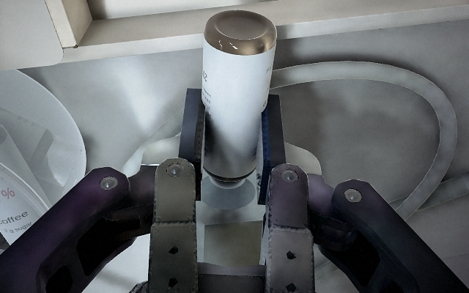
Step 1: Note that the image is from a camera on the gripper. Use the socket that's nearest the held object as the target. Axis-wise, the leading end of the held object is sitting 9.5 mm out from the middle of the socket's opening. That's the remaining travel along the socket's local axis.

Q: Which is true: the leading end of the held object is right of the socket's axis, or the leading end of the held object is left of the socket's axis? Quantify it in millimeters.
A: right, 0.1 mm
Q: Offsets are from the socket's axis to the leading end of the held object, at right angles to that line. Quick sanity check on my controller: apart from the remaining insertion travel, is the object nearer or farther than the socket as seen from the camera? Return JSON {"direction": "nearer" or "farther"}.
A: {"direction": "nearer"}
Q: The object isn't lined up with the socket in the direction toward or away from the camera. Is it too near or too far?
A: Too near
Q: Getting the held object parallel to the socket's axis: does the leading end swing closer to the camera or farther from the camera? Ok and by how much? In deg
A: closer, 10 degrees
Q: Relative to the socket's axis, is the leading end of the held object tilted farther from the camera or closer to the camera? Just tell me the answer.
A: farther
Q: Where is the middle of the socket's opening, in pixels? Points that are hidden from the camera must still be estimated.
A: [226, 190]
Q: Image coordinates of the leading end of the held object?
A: [227, 174]
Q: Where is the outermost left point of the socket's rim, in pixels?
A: [196, 188]
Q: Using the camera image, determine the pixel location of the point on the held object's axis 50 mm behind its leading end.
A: [236, 76]
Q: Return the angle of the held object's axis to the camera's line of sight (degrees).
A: 44 degrees
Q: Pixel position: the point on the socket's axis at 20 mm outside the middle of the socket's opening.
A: [228, 152]
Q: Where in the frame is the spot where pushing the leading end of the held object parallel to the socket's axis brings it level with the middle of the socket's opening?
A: [226, 192]
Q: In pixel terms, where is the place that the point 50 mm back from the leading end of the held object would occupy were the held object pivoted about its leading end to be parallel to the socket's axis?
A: [234, 64]
